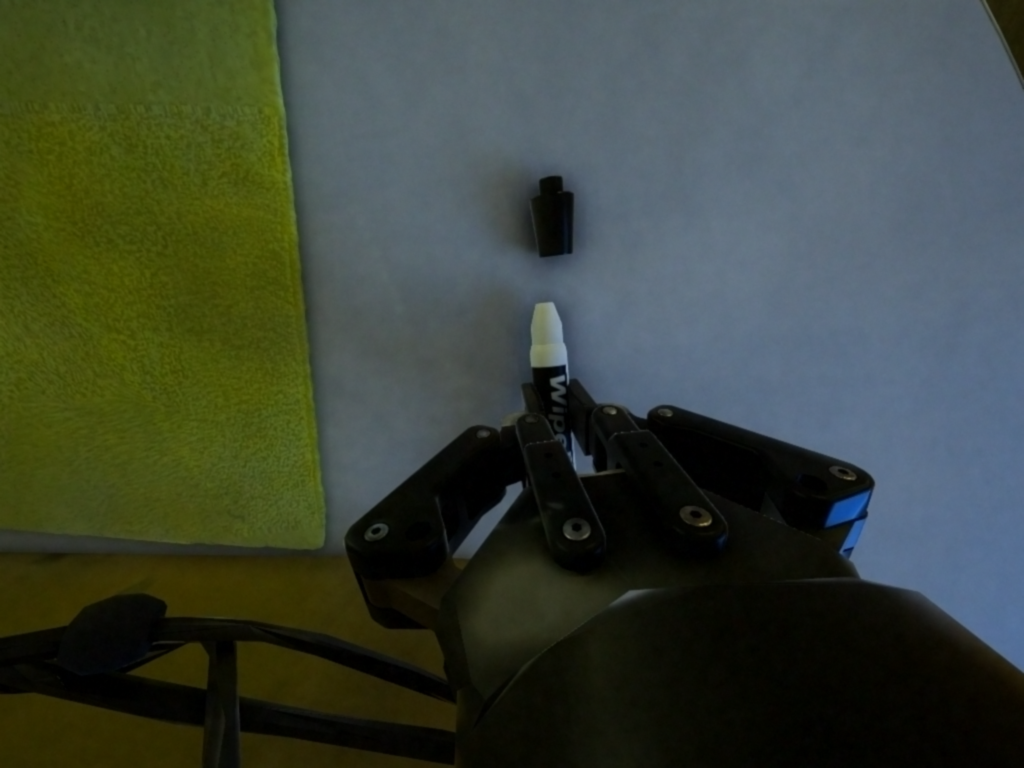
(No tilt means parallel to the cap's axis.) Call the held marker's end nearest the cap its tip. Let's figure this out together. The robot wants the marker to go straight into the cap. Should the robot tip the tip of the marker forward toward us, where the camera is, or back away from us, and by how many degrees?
Forward toward us, 12 degrees.
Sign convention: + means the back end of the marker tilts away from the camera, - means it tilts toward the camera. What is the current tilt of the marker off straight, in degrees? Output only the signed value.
-12
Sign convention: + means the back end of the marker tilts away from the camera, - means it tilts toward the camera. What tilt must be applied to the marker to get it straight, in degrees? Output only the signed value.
+12
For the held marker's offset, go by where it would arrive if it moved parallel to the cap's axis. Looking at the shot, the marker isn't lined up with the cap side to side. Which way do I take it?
Right
